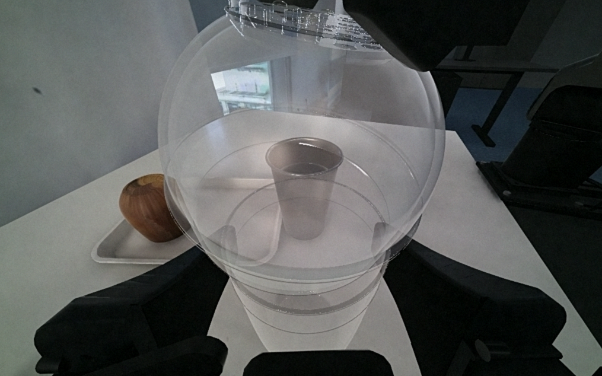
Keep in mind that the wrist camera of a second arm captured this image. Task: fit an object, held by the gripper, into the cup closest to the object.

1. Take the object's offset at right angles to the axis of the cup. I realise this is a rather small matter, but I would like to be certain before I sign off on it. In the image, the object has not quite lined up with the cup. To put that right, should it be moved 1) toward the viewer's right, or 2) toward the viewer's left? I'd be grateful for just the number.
1
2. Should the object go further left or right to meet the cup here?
right
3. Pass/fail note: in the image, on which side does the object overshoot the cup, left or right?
Left
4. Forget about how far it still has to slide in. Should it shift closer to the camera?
No
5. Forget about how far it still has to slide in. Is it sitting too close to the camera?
Yes
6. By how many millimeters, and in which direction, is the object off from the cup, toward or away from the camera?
4.6 mm toward the camera
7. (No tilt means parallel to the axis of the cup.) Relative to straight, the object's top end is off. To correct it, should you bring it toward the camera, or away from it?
away
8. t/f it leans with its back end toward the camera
true
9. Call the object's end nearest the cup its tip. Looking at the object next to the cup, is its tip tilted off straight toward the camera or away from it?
Its tip is tilted off away from the camera.
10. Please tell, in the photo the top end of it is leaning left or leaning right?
right
